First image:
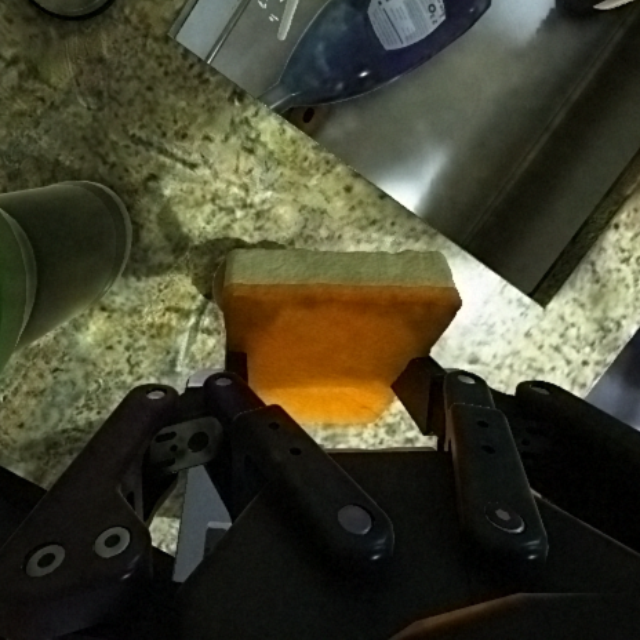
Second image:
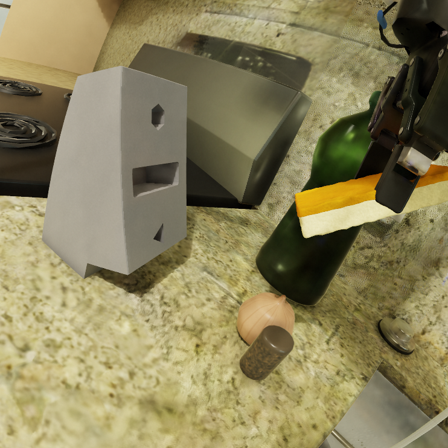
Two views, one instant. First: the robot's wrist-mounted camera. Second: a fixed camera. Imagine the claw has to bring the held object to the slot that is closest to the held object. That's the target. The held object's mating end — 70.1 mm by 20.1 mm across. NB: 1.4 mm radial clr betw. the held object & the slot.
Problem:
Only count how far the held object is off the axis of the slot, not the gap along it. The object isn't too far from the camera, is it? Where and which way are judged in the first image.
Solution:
Yes, it is.

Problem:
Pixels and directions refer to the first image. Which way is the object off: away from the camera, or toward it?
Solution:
away

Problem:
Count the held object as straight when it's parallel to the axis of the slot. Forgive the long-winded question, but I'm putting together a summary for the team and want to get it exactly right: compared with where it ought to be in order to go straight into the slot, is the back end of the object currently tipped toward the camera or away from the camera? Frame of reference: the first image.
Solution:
Toward
